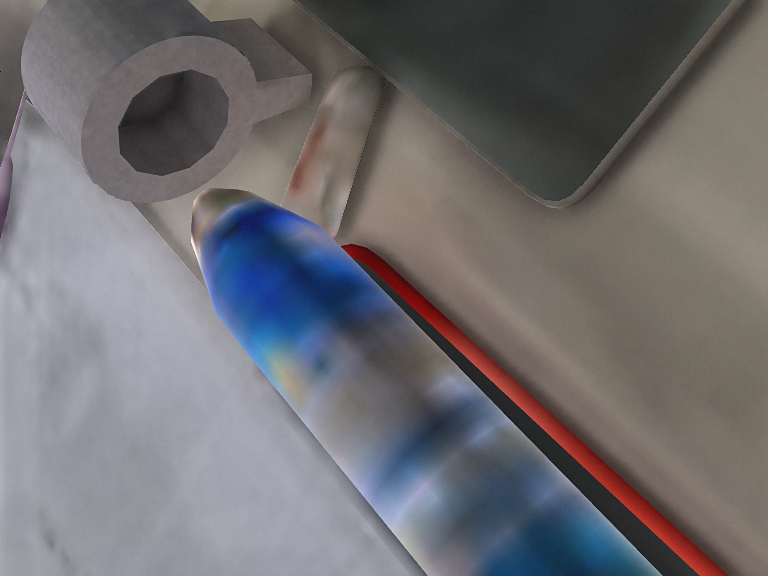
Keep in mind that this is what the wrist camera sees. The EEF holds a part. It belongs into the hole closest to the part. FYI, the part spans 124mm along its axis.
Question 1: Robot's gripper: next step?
Move the part 5 mm to the right and 4 mm away from the viewer. Then guide it straight in.
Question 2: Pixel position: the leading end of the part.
x=206, y=200
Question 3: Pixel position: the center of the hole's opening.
x=176, y=125
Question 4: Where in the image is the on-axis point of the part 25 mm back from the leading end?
x=284, y=287
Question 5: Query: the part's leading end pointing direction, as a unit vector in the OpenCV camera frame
[-0.64, -0.65, 0.41]
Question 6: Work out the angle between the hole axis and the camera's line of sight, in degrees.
45
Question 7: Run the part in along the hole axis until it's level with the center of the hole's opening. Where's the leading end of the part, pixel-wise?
x=145, y=130
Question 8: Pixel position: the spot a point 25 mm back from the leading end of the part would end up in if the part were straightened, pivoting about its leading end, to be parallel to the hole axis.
x=282, y=288
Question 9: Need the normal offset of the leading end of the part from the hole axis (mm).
7
